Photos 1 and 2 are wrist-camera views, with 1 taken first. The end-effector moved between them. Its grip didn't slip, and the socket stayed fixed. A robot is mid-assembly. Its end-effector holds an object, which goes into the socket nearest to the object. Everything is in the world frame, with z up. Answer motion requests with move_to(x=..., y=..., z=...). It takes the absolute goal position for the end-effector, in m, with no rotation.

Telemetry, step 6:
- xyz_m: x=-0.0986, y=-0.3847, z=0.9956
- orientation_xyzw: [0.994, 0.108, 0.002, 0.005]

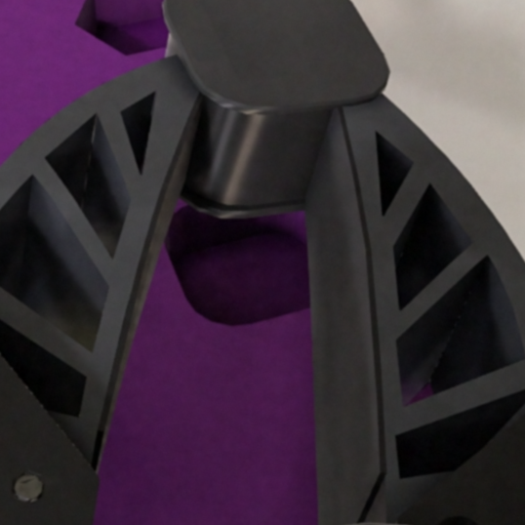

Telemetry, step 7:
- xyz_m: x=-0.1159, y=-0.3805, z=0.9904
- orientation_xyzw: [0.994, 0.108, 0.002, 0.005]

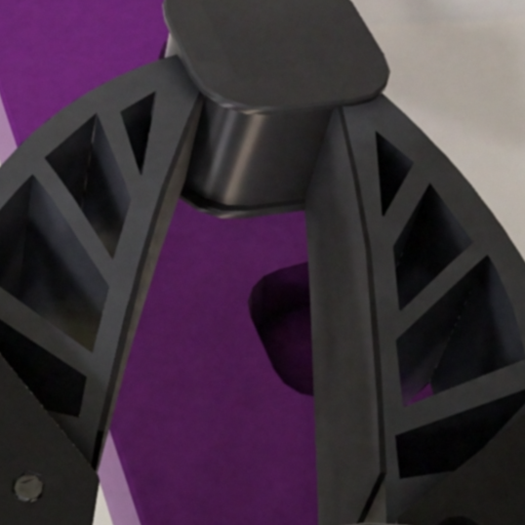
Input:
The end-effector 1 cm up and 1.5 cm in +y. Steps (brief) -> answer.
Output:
Now at x=-0.1159, y=-0.3805, z=0.9904
Move by x=0.0000, y=0.0150, z=0.0100
x: -0.1159 + 0.0000 = -0.1159
y: -0.3805 + 0.0150 = -0.3655
z: 0.9904 + 0.0100 = 1.0004
Answer: move_to(x=-0.1159, y=-0.3655, z=1.0004)
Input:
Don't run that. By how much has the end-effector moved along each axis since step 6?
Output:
x=-0.0173, y=0.0042, z=-0.0052
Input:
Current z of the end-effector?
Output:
0.9904
